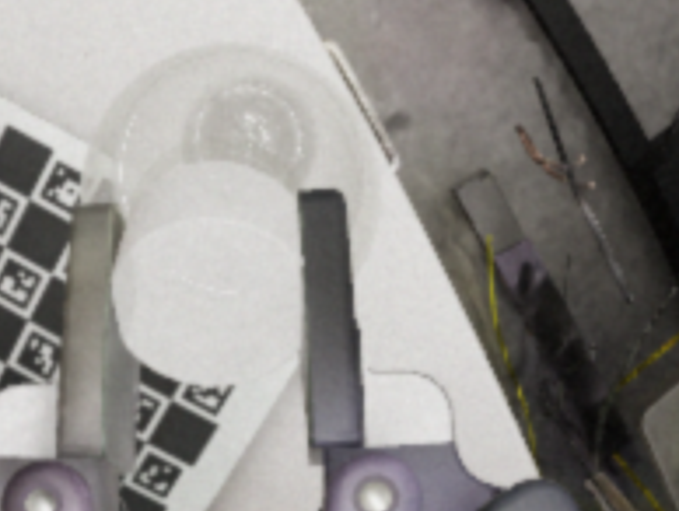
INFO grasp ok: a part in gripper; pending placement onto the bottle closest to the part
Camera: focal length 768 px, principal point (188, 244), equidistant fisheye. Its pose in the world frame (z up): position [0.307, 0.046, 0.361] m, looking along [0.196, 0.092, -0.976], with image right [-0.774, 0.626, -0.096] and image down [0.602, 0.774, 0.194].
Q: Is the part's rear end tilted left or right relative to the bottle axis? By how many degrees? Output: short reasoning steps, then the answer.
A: Leading end at (216, 245)
10 mm back along its center line: (213, 280)
If it were straight, that would be at (212, 258)
The difference has a component of 1.6 px right
At about 6.76 px/mm, that's 1.6 / 6.76 = 0.2 mm
Its rear end leans asin(0.2 / 10) = 1° that way, so its leading end points left
=> right, 1°
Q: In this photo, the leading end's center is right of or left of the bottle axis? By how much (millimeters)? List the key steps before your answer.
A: Leading end at (216, 245), bottle at (219, 230)
Gap along the axis ≈ 11.2 mm
Pushed straight on, it lands at (220, 232)
Its miss has a component of 0.7 px right
Scale that way ≈ 5.75 px/mm
Offset = 0.7 / 5.75 = 0.1 mm
=> right, 0.1 mm
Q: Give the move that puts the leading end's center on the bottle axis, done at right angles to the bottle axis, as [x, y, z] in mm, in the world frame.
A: [-0.2, -0.4, 0.0]
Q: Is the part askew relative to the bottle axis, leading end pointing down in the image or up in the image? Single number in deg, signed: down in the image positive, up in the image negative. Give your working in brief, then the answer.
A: Leading end at (216, 245)
10 mm back along its center line: (213, 280)
If it were straight, that would be at (212, 258)
The difference has a component of 22.3 px down in the image
At about 6.6 px/mm, that's 22.3 / 6.6 = 3.4 mm
Its rear end leans asin(3.4 / 10) = 20° that way, so its leading end points up in the image
=> -20
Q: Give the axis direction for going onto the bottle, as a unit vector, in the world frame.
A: [0.00, 0.00, -1.00]
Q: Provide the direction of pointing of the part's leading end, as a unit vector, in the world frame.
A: [-0.19, -0.28, -0.94]
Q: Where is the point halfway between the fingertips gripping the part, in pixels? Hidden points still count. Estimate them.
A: (214, 223)
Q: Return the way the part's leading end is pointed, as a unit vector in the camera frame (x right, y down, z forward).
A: [0.07, -0.51, 0.86]
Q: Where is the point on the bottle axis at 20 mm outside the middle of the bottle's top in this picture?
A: (211, 253)
